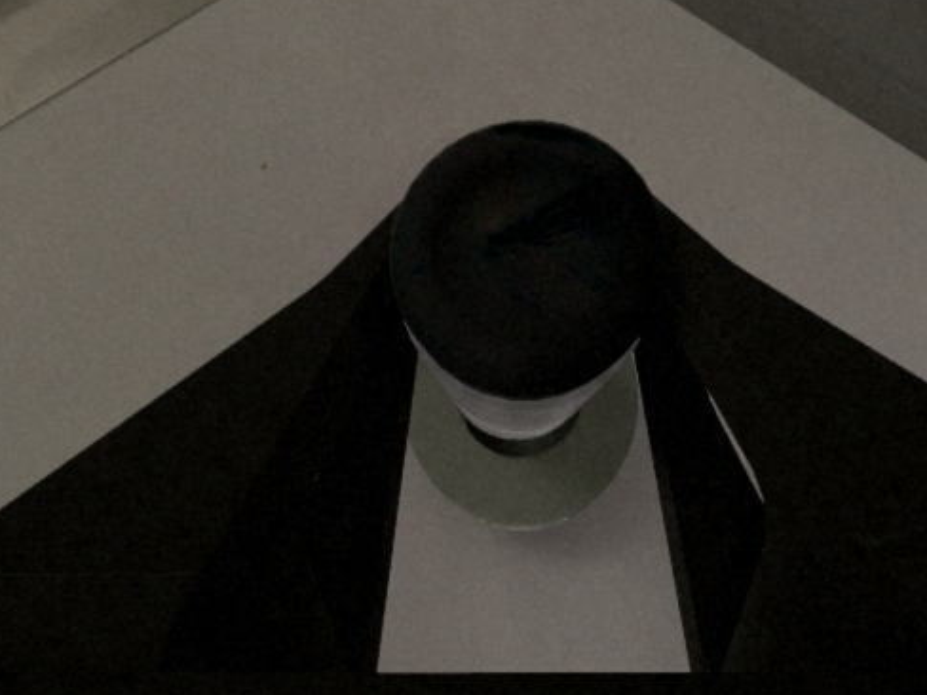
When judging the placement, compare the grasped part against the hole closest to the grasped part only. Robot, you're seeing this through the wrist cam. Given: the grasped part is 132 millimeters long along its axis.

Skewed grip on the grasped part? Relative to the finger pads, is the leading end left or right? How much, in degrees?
Right, 1.2°

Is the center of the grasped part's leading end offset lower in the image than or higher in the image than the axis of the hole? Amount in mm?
0 mm

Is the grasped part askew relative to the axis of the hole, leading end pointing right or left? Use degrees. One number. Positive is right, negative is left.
+0.8

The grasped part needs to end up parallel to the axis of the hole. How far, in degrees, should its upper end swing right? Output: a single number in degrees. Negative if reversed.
+0.8

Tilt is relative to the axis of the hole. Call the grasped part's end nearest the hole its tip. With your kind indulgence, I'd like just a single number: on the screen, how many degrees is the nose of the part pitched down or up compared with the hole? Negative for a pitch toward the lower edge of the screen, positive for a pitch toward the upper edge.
+6.5°

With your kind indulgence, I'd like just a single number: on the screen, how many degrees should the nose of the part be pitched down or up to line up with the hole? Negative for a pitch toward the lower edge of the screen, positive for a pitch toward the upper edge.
-6.5°
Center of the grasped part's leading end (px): (517, 360)
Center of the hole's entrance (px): (519, 384)
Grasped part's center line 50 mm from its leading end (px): (511, 336)
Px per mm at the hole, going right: 2.9
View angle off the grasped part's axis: 6.2°

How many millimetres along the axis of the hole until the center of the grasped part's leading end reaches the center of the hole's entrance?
Unclear from nearly end-on: about 33 to 59 mm. A side view would help.
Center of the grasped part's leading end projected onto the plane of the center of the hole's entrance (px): (519, 385)
